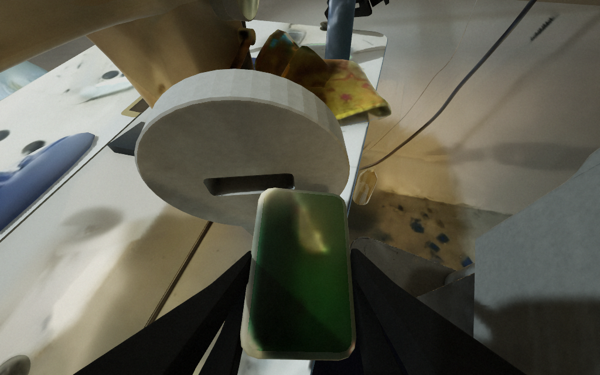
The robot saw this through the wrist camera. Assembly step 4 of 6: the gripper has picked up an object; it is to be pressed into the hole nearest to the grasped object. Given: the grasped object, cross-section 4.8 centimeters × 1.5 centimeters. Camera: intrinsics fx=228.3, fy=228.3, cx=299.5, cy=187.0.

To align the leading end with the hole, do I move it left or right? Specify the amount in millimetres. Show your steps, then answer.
Leading end at (302, 194), hole at (250, 185)
Gap along the axis ≈ 8.6 mm
Pushed straight in, it lands at (301, 182)
Its miss has a component of 50.8 px right
Scale that way ≈ 1.7 px/mm
Offset = 50.8 / 1.7 = 29.9 mm
So: 29.9 mm left

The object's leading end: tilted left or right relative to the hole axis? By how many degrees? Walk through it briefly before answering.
Leading end at (302, 194)
50 mm back along its center line: (299, 290)
If it were straight, that would be at (310, 288)
The difference has a component of 9.2 px left
At about 2.18 px/mm, that's 9.2 / 2.18 = 4.2 mm
Its tail end leans asin(4.2 / 50) = 5° that way, so its leading end points right
So: 5° right

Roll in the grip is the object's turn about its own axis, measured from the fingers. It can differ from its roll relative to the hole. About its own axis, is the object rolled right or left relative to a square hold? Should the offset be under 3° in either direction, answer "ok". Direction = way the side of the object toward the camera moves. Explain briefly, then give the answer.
Across its leading end, its midline runs from (266, 191) to (337, 197)
Square in the fingers, that would run from (266, 193) to (338, 195)
So it's rolled about 9° right
So: Right

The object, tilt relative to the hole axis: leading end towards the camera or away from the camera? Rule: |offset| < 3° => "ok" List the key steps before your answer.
Leading end at (302, 194)
50 mm back along its center line: (299, 290)
If it were straight, that would be at (310, 288)
The difference has a component of 2.4 px away from the camera
At about 0.5 px/mm, that's 2.4 / 0.5 = 4.8 mm
Its tail end leans asin(4.8 / 50) = 6° that way, so its leading end points towards the camera
So: Towards

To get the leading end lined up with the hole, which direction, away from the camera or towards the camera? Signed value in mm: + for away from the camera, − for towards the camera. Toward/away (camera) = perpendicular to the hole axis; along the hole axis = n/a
+2.9

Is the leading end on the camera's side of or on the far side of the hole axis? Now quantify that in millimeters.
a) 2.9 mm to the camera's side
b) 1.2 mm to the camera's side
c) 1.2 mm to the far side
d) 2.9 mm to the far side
a

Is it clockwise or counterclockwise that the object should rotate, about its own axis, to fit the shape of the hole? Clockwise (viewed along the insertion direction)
Counterclockwise

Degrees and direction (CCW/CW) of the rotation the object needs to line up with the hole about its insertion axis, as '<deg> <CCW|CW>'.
10 CCW

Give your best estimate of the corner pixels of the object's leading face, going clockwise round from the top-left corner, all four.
(266, 185), (340, 192), (334, 203), (266, 196)

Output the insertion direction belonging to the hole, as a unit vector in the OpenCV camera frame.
[-0.06, -0.82, 0.57]

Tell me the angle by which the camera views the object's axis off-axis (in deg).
62

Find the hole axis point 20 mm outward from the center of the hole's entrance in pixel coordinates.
(248, 215)

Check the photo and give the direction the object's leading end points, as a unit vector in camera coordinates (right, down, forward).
[0.03, -0.87, 0.49]

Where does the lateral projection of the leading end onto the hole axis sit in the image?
(249, 197)

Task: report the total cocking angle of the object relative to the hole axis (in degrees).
7
